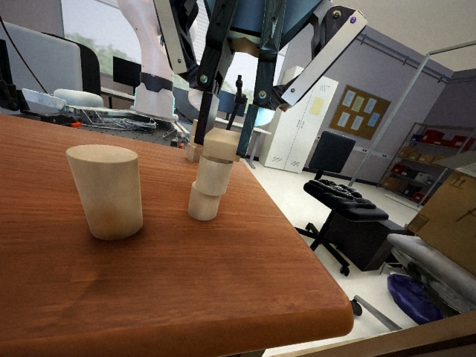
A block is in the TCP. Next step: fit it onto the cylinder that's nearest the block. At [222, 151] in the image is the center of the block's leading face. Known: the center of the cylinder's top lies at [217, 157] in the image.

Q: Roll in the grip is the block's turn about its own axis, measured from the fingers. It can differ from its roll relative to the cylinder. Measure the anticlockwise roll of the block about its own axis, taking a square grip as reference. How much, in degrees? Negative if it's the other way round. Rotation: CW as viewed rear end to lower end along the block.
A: 10

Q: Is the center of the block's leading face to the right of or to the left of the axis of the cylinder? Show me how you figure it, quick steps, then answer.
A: Lower end at [222, 151], cylinder at [217, 157]
Gap along the axis ≈ 6.2 mm
Pushed straight on, it lands at [220, 158]
Its miss has a component of 3.1 px to the right
Scale that way ≈ 1.16 px/mm
Offset = 3.1 / 1.16 = 2.7 mm
=> Right

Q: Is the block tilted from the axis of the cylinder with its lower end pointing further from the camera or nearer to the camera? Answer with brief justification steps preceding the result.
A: If it were straight, the block would be seen about 78° from end-on
It's seen about 64° from end-on
Its rear end leans 78 - 64 = 14° nearer to the camera, so its lower end points further from the camera
=> Further

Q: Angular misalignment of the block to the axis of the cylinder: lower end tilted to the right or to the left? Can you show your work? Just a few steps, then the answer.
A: Lower end at [222, 151]
10 mm back along its center line: [224, 140]
If it were straight, that would be at [224, 139]
The difference has a component of 0.6 px to the left
At about 1.2 px/mm, that's 0.6 / 1.2 = 0.5 mm
Its rear end leans asin(0.5 / 10) = 3° that way, so its lower end points to the right
=> Right
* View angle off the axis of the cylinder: 75 degrees
